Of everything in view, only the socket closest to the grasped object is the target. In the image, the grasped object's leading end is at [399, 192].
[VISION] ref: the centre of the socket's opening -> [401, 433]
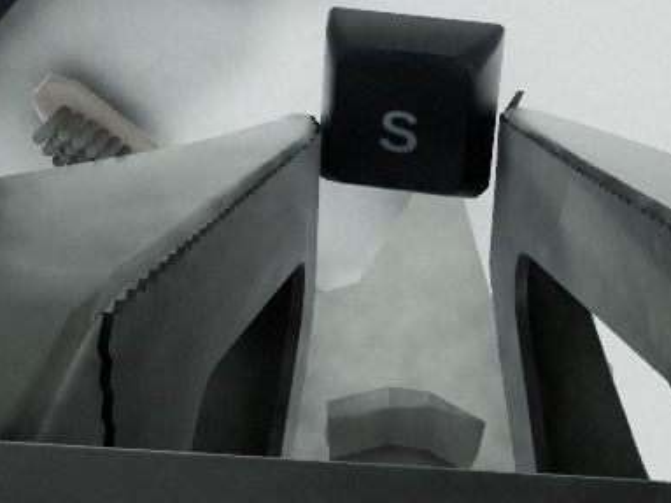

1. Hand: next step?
Tilt the grasped object's tail end 3.8° left and 14.7° closer to the camera, pivoting on its leading end. Shift the grasped object 0.6 mm right and 2.0 mm closer to the camera. Then slide it straight in.
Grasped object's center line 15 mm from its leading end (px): [410, 51]
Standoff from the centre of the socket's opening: 34.5 mm
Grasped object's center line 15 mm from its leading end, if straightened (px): [400, 67]
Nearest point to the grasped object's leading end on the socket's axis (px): [404, 205]
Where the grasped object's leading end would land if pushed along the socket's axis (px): [397, 419]
